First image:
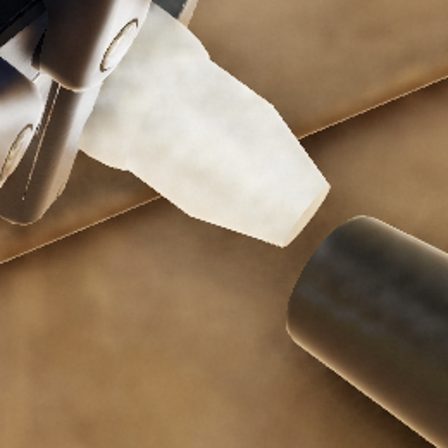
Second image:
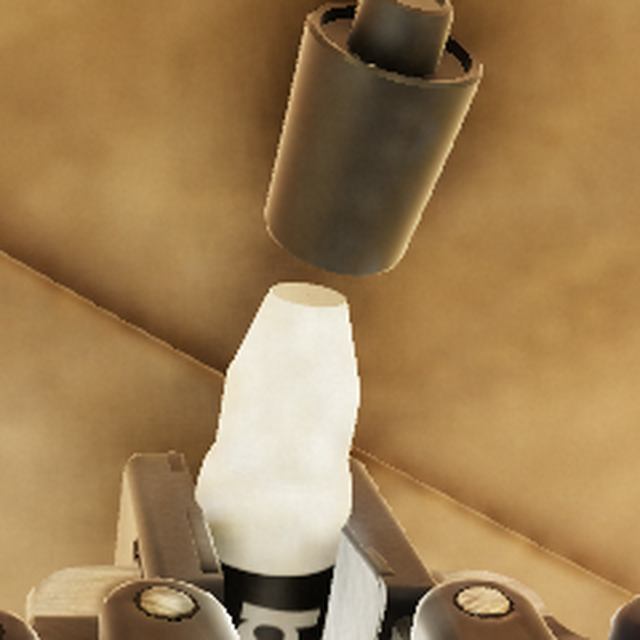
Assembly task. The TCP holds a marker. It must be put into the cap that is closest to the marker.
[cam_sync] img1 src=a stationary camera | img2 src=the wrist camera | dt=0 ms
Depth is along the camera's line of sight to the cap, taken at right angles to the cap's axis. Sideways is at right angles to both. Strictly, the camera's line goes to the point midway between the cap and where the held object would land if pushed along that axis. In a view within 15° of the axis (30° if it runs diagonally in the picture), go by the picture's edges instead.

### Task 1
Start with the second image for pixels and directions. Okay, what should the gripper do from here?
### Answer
Tilt the marker's tail end 10 degrees left and 15 degrees farther from the camera, pivoting on its leading end. Shift the marker 5.0 mm farther from the camera. Then slide it straight in.
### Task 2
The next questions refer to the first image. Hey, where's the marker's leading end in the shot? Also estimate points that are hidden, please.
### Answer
x=306, y=216
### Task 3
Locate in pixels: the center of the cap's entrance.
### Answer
x=332, y=278
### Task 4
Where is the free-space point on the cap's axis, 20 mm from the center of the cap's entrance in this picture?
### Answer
x=187, y=190
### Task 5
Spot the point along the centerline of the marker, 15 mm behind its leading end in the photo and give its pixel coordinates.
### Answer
x=193, y=133
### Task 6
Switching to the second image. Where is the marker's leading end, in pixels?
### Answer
x=308, y=294
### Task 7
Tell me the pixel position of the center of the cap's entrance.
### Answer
x=333, y=233
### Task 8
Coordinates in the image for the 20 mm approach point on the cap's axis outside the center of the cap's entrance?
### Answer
x=282, y=380
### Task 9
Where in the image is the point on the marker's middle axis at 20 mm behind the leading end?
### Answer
x=278, y=468
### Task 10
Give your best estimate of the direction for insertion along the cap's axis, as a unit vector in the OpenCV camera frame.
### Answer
[0.18, -0.86, -0.48]
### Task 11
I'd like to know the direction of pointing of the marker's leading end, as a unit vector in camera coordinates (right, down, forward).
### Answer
[0.10, -0.97, -0.20]
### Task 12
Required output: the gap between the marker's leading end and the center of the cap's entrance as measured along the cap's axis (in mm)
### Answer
5.1
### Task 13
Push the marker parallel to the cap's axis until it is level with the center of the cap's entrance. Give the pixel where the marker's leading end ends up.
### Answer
x=322, y=255
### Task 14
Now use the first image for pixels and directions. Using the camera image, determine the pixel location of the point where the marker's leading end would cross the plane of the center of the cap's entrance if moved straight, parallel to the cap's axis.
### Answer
x=344, y=239
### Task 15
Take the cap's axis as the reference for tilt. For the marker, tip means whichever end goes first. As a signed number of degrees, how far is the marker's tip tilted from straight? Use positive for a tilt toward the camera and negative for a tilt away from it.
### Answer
-17°
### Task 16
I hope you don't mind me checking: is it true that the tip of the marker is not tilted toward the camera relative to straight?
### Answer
Yes
